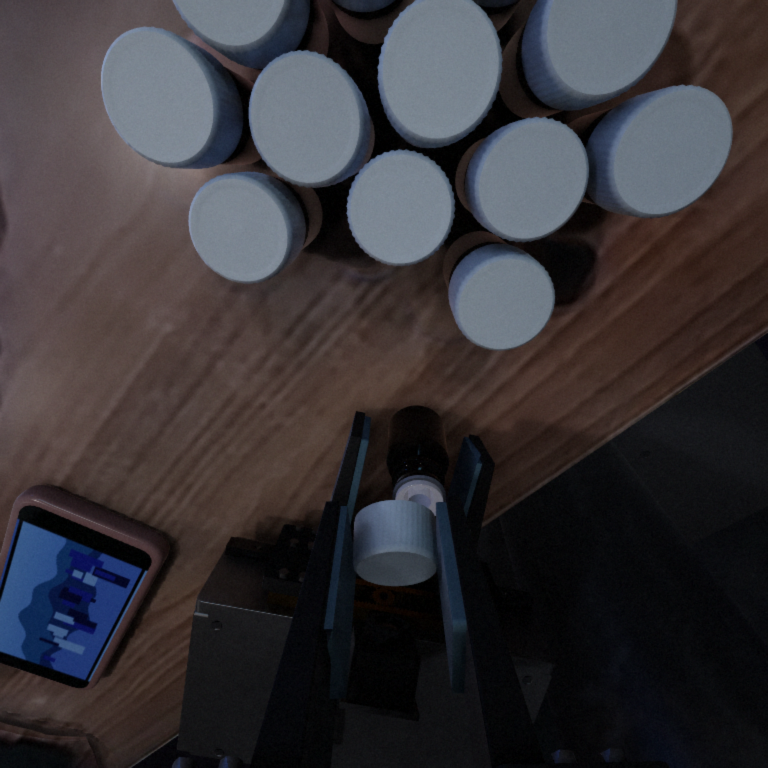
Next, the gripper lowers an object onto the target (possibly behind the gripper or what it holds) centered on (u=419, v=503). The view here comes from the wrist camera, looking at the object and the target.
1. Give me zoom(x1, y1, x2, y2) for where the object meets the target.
zoom(320, 410, 510, 600)
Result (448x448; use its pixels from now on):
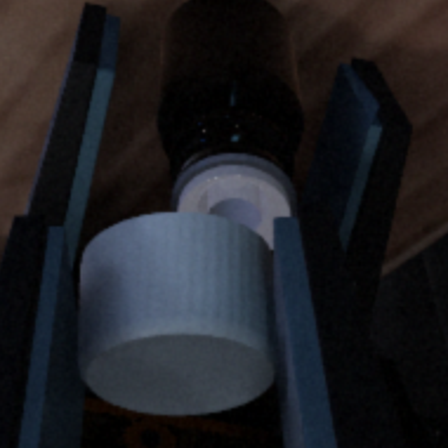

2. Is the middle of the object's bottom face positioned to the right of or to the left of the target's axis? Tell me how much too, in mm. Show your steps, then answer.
Leading end at [177, 263], target at [234, 219]
Gap along the axis ≈ 9.1 mm
Pushed straight on, it lands at [178, 218]
Its miss has a component of 55.9 px to the left
Scale that way ≈ 6.69 px/mm
Offset = 55.9 / 6.69 = 8.4 mm
Answer: left, 8.4 mm

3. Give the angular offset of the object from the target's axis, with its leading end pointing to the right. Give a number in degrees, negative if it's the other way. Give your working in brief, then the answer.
Leading end at [177, 263]
10 mm back along its center line: [178, 332]
If it were straight, that would be at [175, 320]
The difference has a component of 2.7 px to the right
At about 7.49 px/mm, that's 2.7 / 7.49 = 0.4 mm
Its tail end leans asin(0.4 / 10) = 2° that way, so its leading end points to the left
Answer: -2

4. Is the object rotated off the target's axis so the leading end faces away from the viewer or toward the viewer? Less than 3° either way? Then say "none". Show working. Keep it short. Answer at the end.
If it were straight, the object would be seen about 45° from end-on
It's seen about 61° from end-on
Its tail end leans 61 - 45 = 16° away from the viewer, so its leading end points toward the viewer
Answer: toward

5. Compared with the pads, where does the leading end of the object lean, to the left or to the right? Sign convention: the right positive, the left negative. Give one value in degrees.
0

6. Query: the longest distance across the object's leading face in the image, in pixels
193 px

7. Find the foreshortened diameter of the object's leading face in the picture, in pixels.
98 px

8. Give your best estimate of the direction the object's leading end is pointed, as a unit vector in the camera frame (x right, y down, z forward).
[0.00, -0.68, 0.73]

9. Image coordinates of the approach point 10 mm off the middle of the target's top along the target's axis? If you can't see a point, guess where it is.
[236, 269]

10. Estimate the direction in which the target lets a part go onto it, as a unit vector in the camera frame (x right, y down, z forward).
[0.04, -0.46, 0.89]

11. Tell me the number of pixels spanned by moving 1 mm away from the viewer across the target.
5.1

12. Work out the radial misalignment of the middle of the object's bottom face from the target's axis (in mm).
8.4 mm
